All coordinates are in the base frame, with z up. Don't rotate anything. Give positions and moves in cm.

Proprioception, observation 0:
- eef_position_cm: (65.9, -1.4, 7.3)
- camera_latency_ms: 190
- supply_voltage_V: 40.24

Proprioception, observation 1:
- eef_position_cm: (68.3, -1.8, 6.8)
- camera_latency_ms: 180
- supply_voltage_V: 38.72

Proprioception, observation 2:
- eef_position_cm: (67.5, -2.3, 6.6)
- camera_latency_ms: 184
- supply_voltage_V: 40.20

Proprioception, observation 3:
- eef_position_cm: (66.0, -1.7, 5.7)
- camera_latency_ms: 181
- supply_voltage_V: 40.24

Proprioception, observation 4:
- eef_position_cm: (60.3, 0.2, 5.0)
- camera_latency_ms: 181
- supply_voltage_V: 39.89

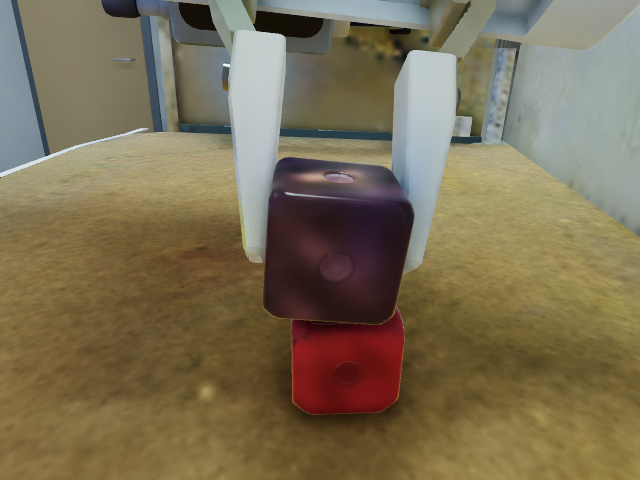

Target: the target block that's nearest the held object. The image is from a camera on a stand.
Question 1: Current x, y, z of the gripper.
(60.3, 0.2, 5.0)
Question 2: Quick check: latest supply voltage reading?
39.89 V
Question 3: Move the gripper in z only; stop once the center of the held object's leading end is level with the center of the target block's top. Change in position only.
(0.0, 0.0, -0.5)
